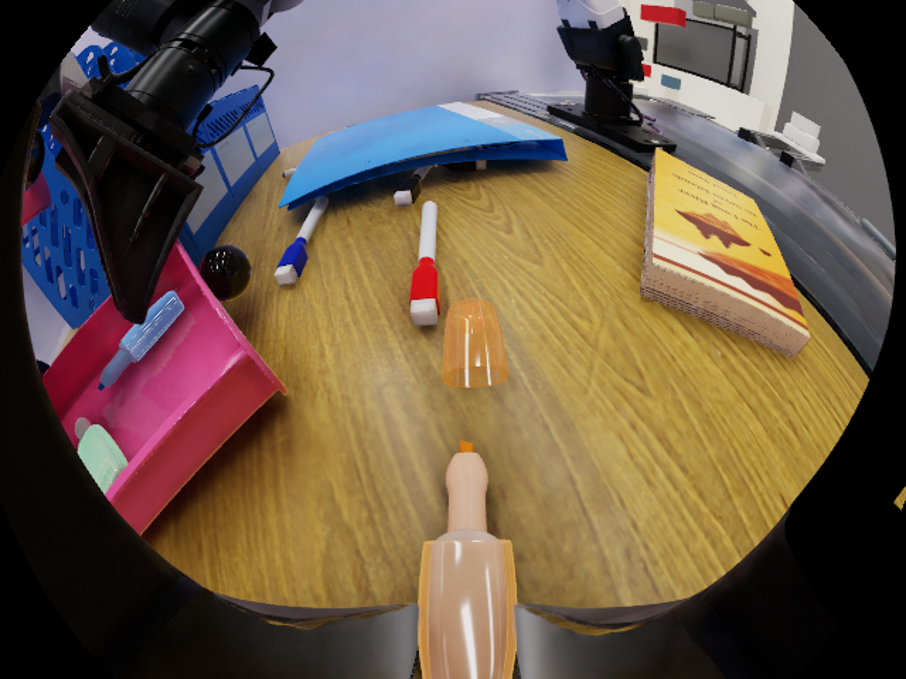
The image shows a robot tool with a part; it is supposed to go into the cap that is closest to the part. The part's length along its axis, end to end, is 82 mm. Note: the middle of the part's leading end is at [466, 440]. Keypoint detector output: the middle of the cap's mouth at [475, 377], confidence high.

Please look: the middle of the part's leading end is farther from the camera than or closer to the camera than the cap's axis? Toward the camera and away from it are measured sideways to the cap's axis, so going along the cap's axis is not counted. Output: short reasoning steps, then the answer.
Leading end at [466, 440], cap at [475, 377]
Gap along the axis ≈ 26.3 mm
Pushed straight in, it lands at [463, 373]
Its miss has a component of 4.0 px closer to the camera
Scale that way ≈ 1.46 px/mm
Offset = 4.0 / 1.46 = 2.7 mm
So: Closer
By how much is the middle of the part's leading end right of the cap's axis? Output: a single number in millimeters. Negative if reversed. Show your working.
Leading end at [466, 440], cap at [475, 377]
Gap along the axis ≈ 26.3 mm
Pushed straight in, it lands at [463, 373]
Its miss has a component of 11.2 px left
Scale that way ≈ 2.7 px/mm
Offset = 11.2 / 2.7 = 4.1 mm
So: -4.1
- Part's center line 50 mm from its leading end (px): [467, 597]
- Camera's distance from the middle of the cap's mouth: 12.4 cm
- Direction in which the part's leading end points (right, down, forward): [0.01, -0.76, 0.66]
